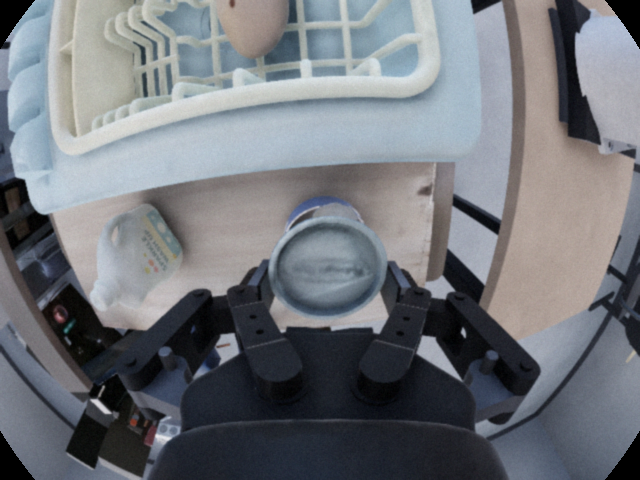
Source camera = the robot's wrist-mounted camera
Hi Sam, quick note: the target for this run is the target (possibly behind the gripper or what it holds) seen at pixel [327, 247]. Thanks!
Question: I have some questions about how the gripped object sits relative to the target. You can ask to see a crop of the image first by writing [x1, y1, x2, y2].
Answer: [200, 140, 410, 350]
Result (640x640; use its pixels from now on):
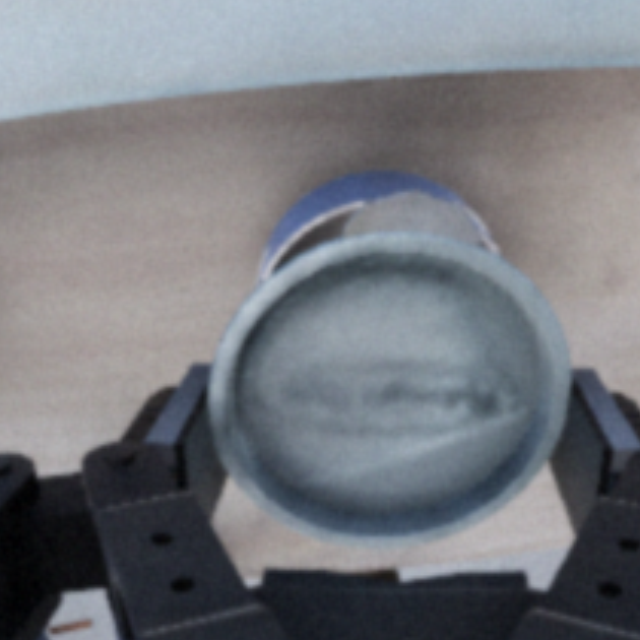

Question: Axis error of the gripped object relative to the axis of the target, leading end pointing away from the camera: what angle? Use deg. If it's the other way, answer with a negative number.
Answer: 0.8

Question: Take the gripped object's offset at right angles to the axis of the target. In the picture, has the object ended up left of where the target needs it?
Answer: Yes

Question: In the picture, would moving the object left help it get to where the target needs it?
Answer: No

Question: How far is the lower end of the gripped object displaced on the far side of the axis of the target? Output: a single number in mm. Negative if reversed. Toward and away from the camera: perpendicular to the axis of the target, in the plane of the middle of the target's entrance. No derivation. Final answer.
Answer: -5

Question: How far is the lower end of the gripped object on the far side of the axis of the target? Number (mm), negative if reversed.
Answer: -5
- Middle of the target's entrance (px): (387, 328)
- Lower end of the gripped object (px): (389, 387)
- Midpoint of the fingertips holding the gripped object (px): (392, 413)
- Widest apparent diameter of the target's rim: 260 px
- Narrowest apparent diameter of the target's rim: 230 px
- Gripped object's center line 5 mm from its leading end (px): (392, 400)
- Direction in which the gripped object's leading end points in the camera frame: [-0.08, -0.40, 0.91]
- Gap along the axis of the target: 34 mm
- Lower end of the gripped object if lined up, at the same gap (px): (403, 409)
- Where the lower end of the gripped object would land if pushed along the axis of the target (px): (375, 309)
